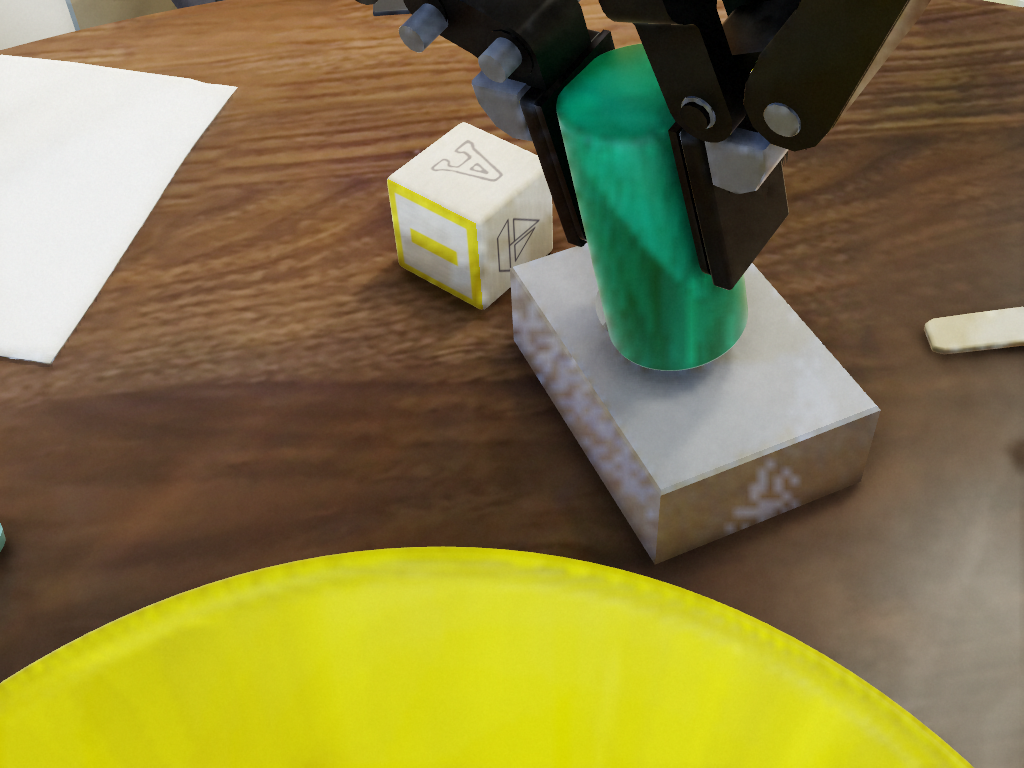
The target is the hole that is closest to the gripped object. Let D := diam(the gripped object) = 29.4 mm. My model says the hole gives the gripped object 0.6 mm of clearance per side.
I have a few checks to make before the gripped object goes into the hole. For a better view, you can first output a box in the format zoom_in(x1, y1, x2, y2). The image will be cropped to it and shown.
zoom_in(390, 0, 1020, 630)
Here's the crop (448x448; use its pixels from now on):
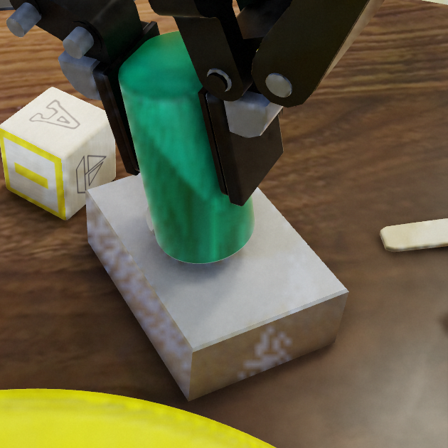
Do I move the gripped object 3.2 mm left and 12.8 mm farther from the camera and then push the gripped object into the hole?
Not yet. Tilt the gripped object's top 10.3 degrees right, pivoting on its lower end. Then make that move, and push it straight in.
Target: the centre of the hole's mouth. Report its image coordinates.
[194, 216]
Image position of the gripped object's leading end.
[204, 228]
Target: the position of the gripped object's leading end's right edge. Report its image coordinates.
[255, 225]
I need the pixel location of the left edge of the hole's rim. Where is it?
[146, 212]
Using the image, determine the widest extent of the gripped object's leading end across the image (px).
100 px
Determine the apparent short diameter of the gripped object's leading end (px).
70 px
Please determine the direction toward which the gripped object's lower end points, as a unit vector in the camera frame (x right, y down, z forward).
[0.22, 0.66, 0.72]
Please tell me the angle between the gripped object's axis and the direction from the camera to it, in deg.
44.8 degrees
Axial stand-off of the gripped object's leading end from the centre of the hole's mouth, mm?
7.6 mm
